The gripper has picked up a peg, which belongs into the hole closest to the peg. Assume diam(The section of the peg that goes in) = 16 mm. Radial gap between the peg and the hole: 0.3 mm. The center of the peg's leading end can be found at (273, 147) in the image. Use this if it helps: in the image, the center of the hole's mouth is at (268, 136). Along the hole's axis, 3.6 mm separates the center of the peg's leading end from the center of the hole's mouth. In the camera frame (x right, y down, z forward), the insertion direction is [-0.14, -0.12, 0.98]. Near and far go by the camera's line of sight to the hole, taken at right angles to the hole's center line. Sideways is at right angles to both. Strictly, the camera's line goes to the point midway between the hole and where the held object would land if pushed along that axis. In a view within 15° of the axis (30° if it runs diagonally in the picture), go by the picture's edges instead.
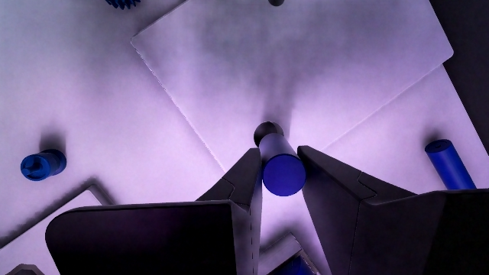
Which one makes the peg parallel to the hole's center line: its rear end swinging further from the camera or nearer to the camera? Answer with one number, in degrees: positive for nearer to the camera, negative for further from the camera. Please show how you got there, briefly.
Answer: Leading end at (273, 147)
30 mm back along its center line: (279, 161)
If it were straight, that would be at (291, 158)
The difference has a component of 8.3 px nearer to the camera
At about 2.23 px/mm, that's 8.3 / 2.23 = 3.7 mm
Its rear end leans asin(3.7 / 30) = 7° that way, so its leading end points further from the camera
=> -7
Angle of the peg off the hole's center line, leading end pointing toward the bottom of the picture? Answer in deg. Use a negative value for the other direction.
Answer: -7
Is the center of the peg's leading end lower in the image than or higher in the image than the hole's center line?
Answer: lower
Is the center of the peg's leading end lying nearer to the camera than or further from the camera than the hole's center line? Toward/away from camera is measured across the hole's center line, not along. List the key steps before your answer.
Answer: Leading end at (273, 147), hole at (268, 136)
Gap along the axis ≈ 3.6 mm
Pushed straight in, it lands at (272, 146)
Its miss has a component of 7.6 px further from the camera
Scale that way ≈ 1.75 px/mm
Offset = 7.6 / 1.75 = 4.3 mm
=> further
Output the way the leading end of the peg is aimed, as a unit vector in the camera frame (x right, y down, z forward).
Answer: [0.03, -0.16, 0.99]
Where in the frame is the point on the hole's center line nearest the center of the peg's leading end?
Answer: (270, 137)
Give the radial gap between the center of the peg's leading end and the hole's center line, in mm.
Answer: 5.7 mm
